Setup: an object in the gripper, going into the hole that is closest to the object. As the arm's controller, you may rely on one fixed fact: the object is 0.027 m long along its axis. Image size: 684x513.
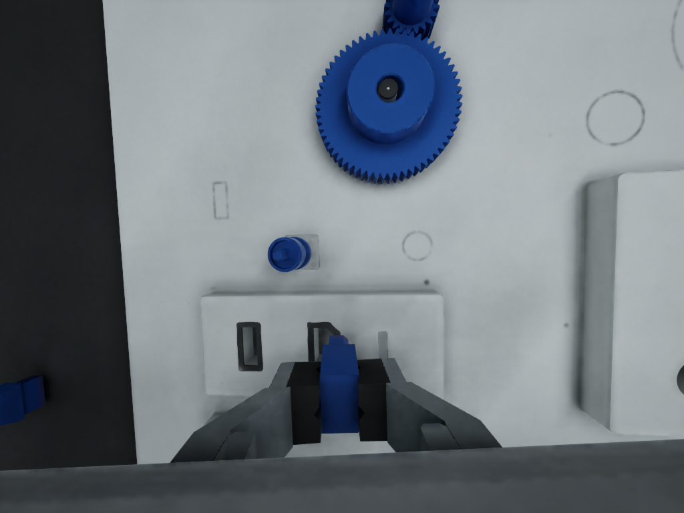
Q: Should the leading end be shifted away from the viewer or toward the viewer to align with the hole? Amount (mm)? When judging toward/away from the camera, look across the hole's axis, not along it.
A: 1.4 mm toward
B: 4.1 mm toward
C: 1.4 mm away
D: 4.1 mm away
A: D
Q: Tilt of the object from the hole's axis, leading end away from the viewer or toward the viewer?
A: Toward
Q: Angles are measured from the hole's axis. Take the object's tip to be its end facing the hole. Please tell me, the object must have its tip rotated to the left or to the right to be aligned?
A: To the right.
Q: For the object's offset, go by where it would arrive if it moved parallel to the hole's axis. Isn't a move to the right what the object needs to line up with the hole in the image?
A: No
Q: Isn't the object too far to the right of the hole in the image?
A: Yes
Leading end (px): (338,353)
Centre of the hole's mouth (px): (324,347)
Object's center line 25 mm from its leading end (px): (339,400)
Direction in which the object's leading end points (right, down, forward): [-0.02, -0.19, 0.98]
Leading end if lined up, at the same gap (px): (320,356)
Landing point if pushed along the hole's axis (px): (340,343)
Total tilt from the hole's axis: 10°
